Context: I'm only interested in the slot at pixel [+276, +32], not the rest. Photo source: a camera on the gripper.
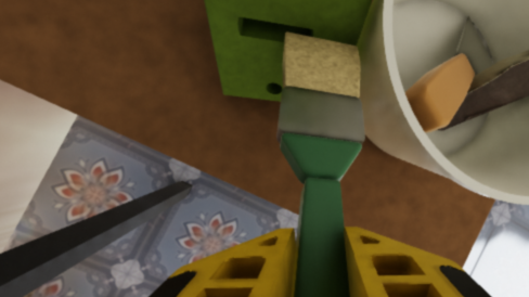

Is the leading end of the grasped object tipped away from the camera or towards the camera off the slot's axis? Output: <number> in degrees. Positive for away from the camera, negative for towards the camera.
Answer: 2
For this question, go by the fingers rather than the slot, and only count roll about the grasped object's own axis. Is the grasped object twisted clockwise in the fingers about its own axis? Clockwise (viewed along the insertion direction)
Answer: Yes
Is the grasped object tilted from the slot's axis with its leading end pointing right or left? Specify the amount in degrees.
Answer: Right, 1 deg
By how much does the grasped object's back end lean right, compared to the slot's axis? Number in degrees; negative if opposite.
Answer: -1
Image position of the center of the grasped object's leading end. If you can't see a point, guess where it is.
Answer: [321, 42]
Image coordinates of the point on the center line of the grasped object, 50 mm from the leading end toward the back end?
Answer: [321, 104]
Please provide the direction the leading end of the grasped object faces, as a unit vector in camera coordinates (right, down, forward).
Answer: [0.00, -0.85, 0.53]
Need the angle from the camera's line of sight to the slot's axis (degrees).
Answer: 36 deg
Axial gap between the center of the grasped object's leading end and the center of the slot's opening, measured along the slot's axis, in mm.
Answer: 9 mm
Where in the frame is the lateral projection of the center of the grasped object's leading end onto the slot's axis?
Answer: [275, 41]
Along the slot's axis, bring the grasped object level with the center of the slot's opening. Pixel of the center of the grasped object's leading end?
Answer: [321, 33]
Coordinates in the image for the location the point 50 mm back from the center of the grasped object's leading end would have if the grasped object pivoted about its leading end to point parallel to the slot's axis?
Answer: [322, 107]
